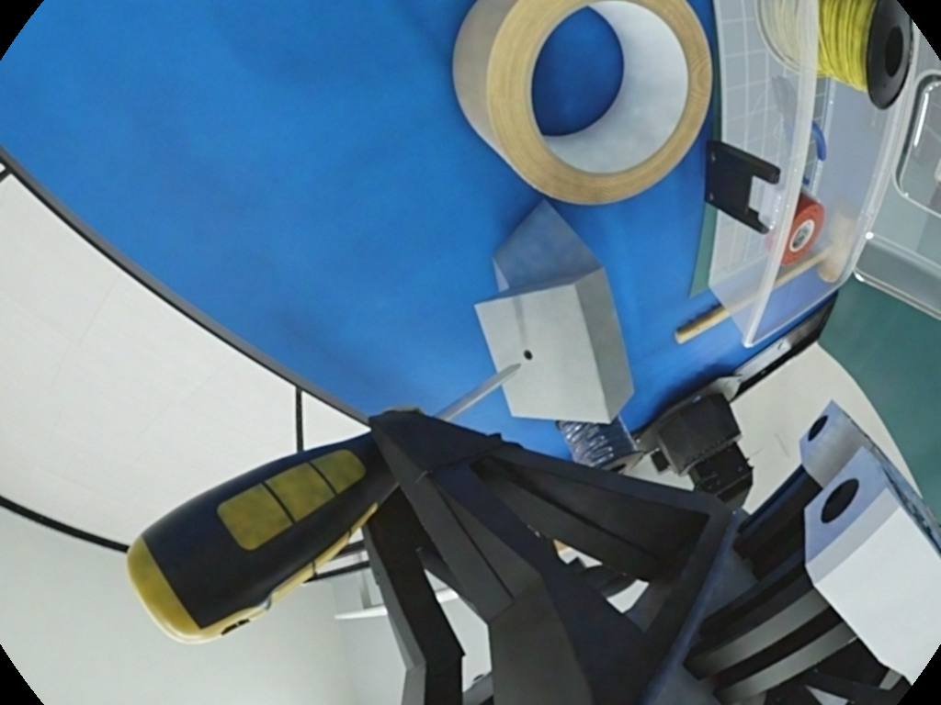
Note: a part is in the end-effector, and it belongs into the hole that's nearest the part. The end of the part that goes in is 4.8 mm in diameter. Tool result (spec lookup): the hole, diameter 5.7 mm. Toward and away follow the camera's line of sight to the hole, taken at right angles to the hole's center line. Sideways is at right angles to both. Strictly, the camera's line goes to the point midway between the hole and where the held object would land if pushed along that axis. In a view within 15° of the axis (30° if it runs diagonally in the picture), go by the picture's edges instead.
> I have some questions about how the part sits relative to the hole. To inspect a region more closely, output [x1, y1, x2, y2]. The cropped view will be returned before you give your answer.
[460, 320, 560, 420]
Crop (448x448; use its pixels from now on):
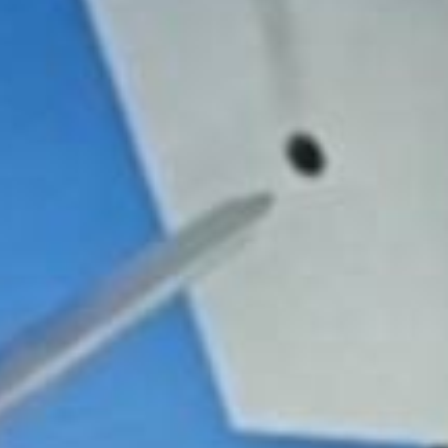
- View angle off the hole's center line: 44.6 deg
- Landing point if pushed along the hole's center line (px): [315, 165]
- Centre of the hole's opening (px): [305, 155]
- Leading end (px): [269, 197]
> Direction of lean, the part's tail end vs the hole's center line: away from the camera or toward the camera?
Toward
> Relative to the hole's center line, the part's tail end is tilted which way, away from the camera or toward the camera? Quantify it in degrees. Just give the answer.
Toward, 18.1 deg
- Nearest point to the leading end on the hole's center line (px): [259, 186]
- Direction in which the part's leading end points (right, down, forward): [0.50, -0.25, 0.83]
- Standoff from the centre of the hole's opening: 8.2 mm
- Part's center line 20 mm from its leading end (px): [186, 255]
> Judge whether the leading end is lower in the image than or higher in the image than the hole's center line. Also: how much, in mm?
Lower, 1.6 mm
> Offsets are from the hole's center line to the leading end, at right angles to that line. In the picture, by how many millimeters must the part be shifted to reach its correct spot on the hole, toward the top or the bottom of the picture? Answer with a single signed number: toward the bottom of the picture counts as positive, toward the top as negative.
-1.6 mm
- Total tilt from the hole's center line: 18.1 deg
